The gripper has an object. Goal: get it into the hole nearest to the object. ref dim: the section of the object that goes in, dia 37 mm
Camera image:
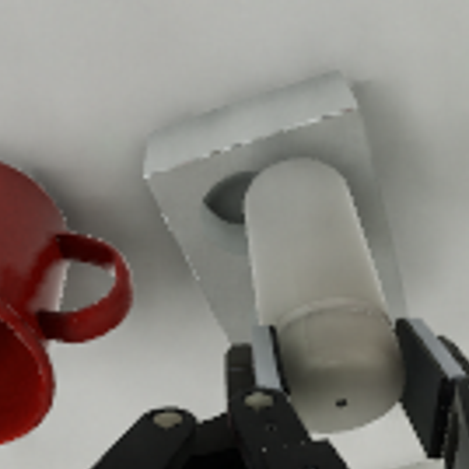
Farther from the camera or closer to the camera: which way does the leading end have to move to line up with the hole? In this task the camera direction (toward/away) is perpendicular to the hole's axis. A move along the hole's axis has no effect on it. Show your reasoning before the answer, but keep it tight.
Leading end at (295, 198), hole at (252, 215)
Gap along the axis ≈ 1.7 mm
Pushed straight in, it lands at (295, 196)
Its miss has a component of 11.8 px closer to the camera
Scale that way ≈ 2.31 px/mm
Offset = 11.8 / 2.31 = 5.1 mm
So: Farther
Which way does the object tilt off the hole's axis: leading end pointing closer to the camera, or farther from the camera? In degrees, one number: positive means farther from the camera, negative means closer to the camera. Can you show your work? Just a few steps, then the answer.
Leading end at (295, 198)
50 mm back along its center line: (319, 301)
If it were straight, that would be at (316, 293)
The difference has a component of 9.1 px farther from the camera
At about 2.49 px/mm, that's 9.1 / 2.49 = 3.7 mm
Its back end leans asin(3.7 / 50) = 4° that way, so its leading end points closer to the camera
So: -4
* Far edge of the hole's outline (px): (260, 255)
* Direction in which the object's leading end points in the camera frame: [-0.06, -0.71, 0.70]
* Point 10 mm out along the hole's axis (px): (254, 231)
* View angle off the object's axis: 38 degrees
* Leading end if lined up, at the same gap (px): (252, 218)
